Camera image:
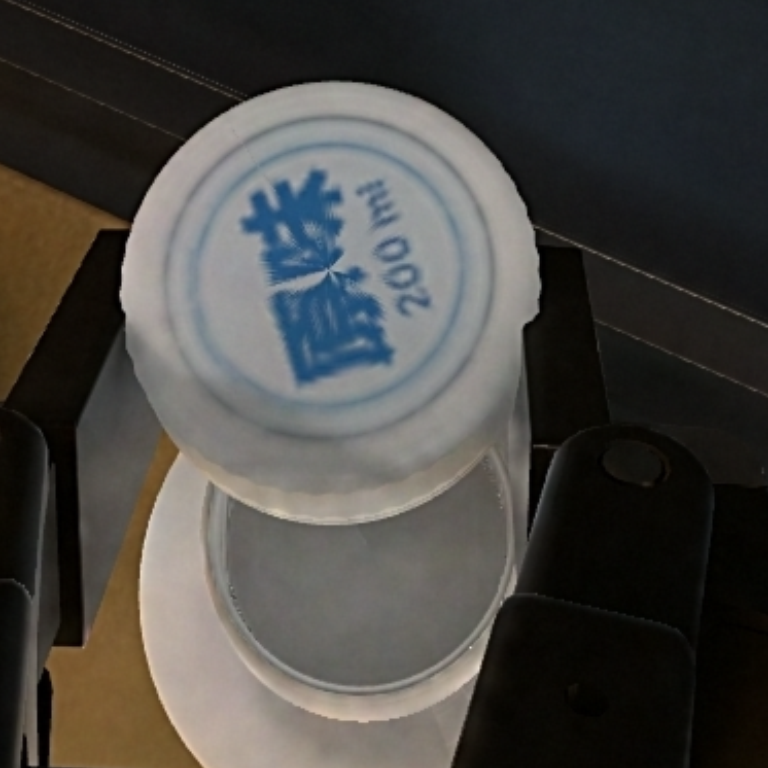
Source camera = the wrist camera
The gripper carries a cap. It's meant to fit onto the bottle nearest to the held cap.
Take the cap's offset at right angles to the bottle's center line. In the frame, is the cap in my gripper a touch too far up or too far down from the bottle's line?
up

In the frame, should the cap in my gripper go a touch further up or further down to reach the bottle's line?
down

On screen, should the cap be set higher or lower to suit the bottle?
lower

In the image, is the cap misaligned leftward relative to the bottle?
Yes
